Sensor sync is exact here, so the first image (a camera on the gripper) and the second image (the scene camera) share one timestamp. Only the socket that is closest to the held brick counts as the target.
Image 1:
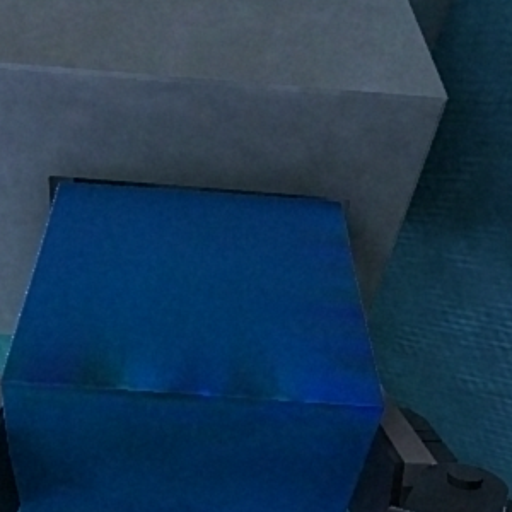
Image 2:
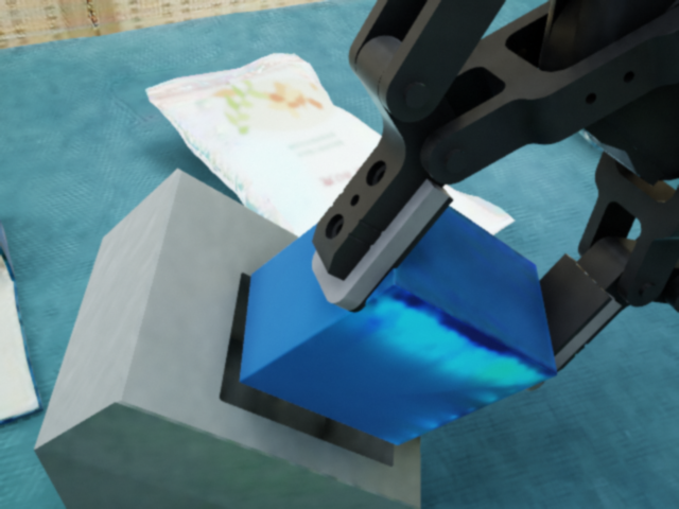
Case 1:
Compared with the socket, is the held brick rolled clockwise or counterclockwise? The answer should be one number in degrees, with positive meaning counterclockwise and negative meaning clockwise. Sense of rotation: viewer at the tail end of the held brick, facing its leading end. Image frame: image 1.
0
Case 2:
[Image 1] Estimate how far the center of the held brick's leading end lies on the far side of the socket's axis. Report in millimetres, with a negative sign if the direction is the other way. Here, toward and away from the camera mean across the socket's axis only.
-2.6
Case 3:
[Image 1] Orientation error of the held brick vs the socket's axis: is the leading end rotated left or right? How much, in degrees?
0 degrees
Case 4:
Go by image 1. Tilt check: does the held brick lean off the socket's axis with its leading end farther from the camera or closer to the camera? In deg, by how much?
Farther, 4 degrees
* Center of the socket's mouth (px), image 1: [193, 260]
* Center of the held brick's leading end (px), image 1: [194, 259]
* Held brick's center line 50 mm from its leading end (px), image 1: [191, 416]
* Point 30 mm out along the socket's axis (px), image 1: [190, 350]
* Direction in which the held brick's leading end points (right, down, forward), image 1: [0.03, -0.69, 0.72]
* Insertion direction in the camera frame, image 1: [0.04, -0.74, 0.67]
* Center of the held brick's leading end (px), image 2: [325, 361]
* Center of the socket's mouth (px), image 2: [319, 371]
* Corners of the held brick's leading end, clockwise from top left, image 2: [250, 273], [394, 345], [398, 446], [237, 382]
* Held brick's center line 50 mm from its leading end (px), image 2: [442, 294]
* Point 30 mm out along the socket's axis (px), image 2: [385, 341]
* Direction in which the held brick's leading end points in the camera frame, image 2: [-0.66, 0.46, 0.59]
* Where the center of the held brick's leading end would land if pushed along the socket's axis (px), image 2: [320, 364]
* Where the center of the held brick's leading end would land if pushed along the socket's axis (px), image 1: [194, 252]
